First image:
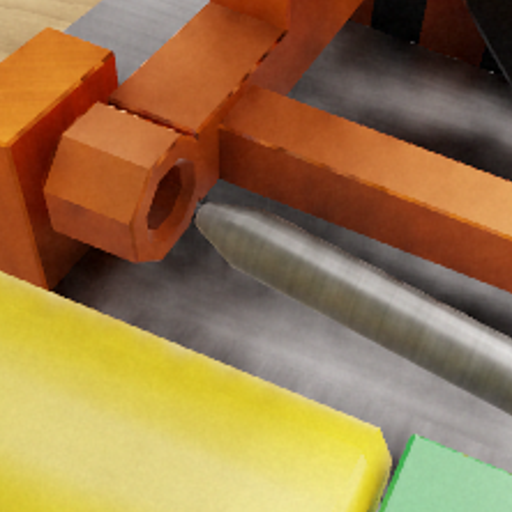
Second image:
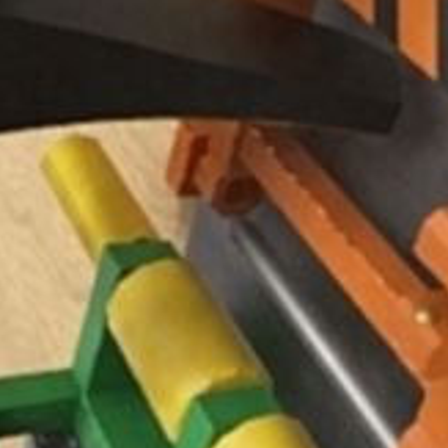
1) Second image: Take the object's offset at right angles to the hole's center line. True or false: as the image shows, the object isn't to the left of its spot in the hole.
False
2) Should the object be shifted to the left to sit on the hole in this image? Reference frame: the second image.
No
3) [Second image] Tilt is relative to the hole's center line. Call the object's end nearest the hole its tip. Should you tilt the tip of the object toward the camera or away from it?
away
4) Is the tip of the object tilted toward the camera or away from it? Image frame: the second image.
toward
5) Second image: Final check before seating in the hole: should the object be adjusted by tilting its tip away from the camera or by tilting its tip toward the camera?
It should be adjusted by tilting its tip 6° away from the camera.
